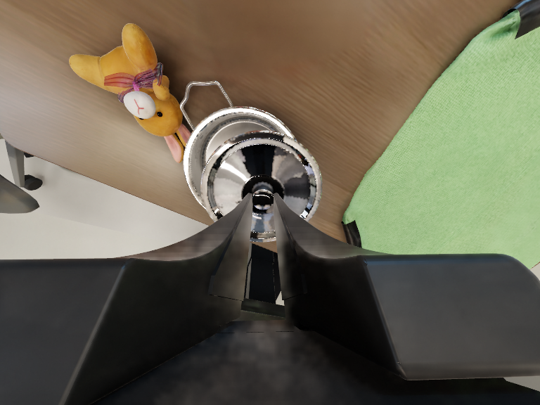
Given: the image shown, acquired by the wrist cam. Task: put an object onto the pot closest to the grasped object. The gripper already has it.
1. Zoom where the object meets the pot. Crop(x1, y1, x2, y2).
crop(110, 50, 350, 290)
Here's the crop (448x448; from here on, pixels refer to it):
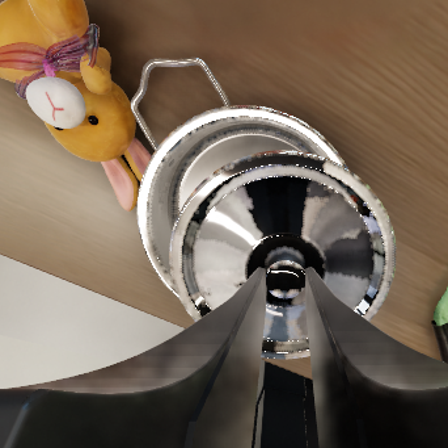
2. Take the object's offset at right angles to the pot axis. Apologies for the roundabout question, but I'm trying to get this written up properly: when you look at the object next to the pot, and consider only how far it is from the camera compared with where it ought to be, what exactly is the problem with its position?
It's too far from the camera
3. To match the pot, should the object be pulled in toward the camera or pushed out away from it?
Pulled in
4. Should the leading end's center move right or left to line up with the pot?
left
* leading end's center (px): (285, 268)
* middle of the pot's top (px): (251, 231)
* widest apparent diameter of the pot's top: 230 px
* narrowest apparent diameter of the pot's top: 218 px
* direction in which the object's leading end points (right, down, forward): [-0.06, -0.47, 0.88]
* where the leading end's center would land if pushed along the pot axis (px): (285, 263)
